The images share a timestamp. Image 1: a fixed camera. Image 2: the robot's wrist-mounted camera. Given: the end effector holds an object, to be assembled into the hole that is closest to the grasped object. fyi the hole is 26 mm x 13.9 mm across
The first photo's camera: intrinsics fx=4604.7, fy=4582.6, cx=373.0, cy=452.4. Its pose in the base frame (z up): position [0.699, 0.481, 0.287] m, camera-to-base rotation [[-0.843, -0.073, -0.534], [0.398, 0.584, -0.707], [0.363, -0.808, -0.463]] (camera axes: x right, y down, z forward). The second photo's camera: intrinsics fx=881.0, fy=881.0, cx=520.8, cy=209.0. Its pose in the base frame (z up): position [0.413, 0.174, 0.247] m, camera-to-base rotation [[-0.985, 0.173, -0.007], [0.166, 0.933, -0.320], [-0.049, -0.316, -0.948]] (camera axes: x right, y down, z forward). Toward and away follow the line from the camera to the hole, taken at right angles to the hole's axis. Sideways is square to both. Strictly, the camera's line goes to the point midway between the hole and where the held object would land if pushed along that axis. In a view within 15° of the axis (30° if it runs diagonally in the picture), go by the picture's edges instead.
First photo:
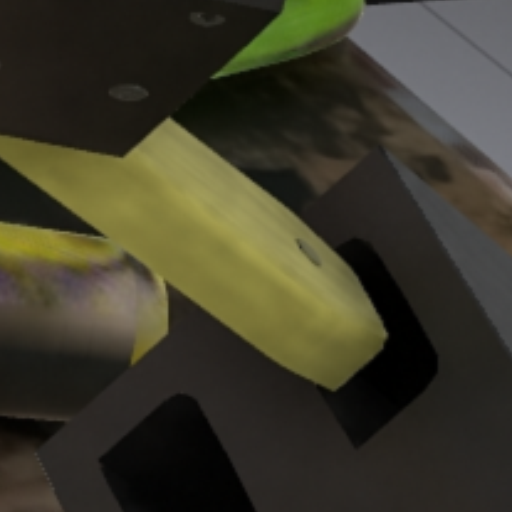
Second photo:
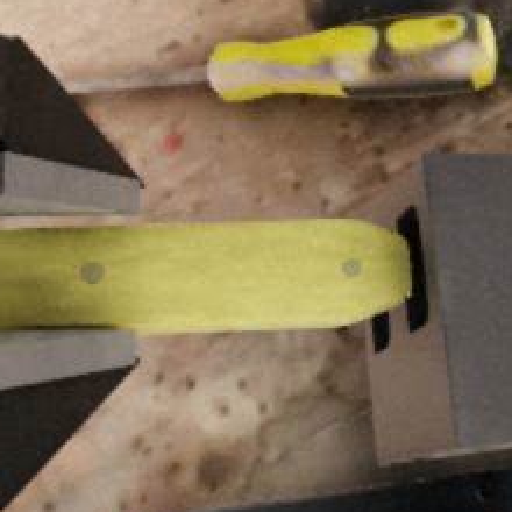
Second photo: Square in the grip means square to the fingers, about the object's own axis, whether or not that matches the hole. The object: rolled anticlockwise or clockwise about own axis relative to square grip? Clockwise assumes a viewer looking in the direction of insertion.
Anticlockwise

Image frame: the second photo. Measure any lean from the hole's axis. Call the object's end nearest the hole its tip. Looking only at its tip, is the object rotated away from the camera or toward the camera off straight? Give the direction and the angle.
Toward the camera, 2°

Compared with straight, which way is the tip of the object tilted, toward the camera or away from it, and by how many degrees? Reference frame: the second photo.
Toward the camera, 2°

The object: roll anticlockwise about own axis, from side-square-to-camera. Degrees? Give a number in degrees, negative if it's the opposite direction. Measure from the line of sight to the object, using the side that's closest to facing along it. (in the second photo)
13

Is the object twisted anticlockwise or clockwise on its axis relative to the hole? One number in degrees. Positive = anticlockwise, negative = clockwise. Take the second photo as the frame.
-1
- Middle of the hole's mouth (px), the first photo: [357, 337]
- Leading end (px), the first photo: [350, 333]
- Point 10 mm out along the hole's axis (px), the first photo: [303, 294]
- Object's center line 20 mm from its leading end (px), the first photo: [234, 248]
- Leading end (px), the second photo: [407, 269]
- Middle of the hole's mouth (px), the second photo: [412, 268]
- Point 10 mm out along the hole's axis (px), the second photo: [367, 270]
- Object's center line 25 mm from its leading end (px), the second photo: [287, 272]
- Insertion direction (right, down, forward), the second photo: [0.89, -0.01, 0.45]
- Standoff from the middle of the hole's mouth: 1.2 mm
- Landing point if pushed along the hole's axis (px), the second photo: [412, 269]
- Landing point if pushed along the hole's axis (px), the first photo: [356, 338]
